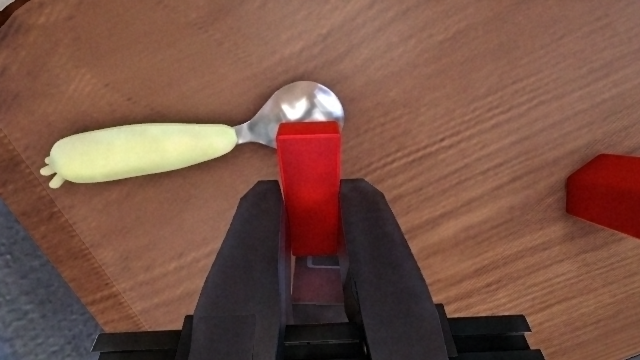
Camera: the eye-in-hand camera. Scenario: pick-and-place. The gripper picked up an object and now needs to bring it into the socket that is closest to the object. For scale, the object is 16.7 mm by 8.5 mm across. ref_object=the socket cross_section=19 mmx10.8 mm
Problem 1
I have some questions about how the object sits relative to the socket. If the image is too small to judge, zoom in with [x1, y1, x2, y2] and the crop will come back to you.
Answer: [180, 70, 430, 320]
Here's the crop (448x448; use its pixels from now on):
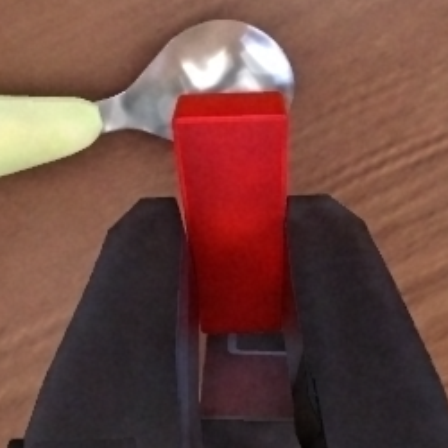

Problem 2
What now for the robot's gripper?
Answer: Swing the object's tail end 4 degrees to the right and 8 degrees away from the viewer, pivoting on its leading end. Shift the object 8 mm to the right. Then slide it straight in.

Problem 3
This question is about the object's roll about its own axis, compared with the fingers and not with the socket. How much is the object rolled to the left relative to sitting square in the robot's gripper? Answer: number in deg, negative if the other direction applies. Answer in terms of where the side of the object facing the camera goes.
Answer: 1

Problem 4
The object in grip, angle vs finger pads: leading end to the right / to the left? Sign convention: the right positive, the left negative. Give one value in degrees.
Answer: 0

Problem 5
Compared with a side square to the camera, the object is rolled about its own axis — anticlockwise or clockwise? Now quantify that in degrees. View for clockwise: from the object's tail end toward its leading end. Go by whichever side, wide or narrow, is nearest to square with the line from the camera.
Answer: clockwise, 2 degrees

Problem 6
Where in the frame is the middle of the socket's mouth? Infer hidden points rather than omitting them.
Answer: x=280, y=331

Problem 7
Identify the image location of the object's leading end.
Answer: x=241, y=317

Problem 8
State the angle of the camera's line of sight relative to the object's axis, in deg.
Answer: 38 degrees

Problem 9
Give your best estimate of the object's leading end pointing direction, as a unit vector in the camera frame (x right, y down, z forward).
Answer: [0.02, 0.80, 0.60]

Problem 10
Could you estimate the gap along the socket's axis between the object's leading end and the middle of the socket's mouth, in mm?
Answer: 4 mm

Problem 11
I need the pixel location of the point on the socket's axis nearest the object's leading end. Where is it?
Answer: x=281, y=319

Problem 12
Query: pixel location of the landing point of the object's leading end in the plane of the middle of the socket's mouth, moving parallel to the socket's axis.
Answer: x=240, y=330
